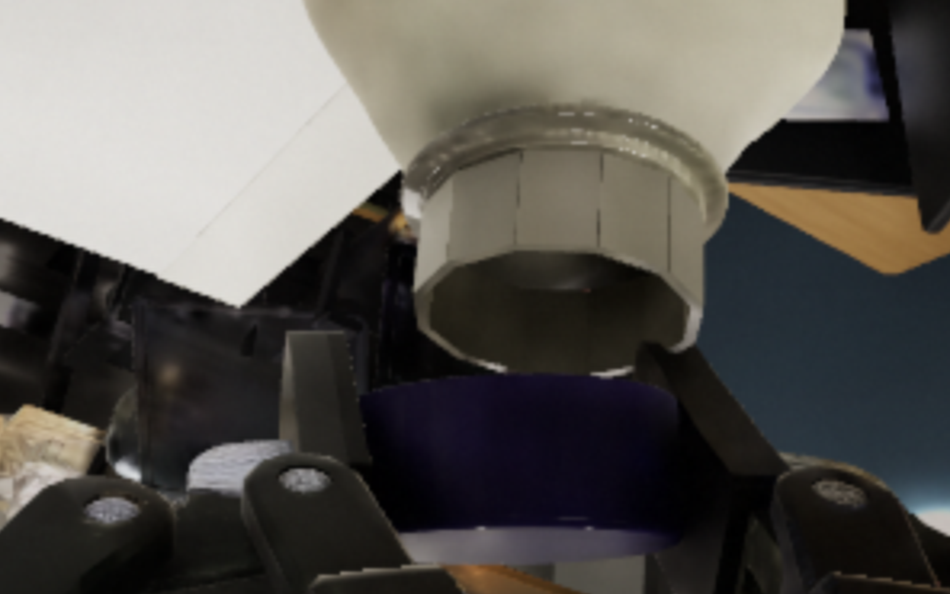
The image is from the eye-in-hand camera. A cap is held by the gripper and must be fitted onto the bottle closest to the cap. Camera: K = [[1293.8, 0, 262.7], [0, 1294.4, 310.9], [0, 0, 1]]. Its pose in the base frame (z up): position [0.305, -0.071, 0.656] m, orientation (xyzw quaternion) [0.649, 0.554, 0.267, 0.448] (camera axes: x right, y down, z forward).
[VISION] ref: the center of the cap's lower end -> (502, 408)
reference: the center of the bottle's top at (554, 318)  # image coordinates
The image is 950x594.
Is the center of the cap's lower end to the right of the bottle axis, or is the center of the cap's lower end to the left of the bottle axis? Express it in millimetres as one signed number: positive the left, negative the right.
5.6

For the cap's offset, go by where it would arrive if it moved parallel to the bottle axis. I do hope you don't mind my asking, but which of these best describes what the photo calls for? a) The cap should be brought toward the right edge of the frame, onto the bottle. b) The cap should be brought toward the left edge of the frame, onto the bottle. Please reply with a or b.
a

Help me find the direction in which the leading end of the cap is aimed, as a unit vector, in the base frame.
[-0.22, -0.08, -0.97]

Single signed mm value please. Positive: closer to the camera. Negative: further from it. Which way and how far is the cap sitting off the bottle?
-2.8

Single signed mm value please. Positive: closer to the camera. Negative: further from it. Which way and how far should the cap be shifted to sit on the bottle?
2.8

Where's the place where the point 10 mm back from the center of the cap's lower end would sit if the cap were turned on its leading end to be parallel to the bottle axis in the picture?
(496, 485)

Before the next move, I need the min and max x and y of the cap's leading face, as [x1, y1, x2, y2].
[335, 368, 677, 440]

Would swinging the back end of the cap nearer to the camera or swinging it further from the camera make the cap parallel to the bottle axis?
Nearer

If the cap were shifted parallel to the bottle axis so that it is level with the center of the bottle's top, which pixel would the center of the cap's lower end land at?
(508, 325)

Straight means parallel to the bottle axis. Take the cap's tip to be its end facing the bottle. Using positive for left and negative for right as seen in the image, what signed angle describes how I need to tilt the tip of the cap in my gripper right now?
-6°

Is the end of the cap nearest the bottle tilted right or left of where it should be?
left

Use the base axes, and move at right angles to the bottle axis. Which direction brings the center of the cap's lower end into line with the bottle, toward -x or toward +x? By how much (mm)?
2.2 mm -x

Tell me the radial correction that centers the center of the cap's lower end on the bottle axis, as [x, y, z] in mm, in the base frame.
[-2.2, 5.9, 0.0]

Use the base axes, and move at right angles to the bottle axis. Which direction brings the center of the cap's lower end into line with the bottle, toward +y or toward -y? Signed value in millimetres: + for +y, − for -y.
5.9

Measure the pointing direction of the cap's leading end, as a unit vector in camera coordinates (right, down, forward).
[0.02, -0.96, 0.29]

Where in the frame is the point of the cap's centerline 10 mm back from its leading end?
(504, 490)

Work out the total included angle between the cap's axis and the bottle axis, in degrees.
13
